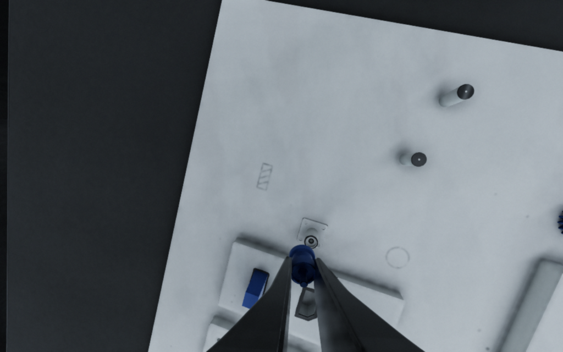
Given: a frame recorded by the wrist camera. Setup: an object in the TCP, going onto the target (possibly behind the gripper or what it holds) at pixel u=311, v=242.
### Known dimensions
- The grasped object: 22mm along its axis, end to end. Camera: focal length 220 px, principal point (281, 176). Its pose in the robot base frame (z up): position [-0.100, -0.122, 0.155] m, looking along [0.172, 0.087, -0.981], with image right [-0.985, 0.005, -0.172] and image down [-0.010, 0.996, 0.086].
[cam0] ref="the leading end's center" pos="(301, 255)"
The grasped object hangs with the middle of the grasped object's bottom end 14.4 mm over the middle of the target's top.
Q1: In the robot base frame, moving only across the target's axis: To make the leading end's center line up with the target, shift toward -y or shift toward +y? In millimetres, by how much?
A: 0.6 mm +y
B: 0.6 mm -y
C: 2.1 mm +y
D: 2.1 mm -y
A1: D

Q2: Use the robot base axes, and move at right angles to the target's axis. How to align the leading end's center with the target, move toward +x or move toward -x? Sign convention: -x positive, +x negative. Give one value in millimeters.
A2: 4.4

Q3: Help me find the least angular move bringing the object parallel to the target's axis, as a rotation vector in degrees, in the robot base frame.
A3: [10, 7, 0]

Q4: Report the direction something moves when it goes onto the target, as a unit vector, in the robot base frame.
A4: [0.00, 0.00, -1.00]

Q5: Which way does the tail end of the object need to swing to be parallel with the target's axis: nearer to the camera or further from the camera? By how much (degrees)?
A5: nearer, 9°

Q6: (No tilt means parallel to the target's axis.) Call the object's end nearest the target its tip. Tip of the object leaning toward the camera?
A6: Yes

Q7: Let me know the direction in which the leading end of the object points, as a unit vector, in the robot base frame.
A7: [0.12, -0.17, -0.98]

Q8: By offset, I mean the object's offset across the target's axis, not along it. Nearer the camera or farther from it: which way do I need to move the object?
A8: Nearer the camera.

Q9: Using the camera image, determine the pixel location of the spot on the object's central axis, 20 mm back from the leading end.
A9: (303, 281)

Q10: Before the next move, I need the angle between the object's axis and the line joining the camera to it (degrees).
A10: 35°

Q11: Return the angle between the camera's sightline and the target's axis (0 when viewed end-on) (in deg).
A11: 22°

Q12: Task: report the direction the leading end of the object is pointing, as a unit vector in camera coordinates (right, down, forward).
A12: [0.05, -0.26, 0.97]

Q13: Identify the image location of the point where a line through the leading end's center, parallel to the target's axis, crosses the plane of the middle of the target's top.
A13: (303, 245)

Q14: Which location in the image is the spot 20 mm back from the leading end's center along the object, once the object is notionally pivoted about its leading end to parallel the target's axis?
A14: (298, 274)

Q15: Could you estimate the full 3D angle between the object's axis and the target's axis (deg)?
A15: 12°
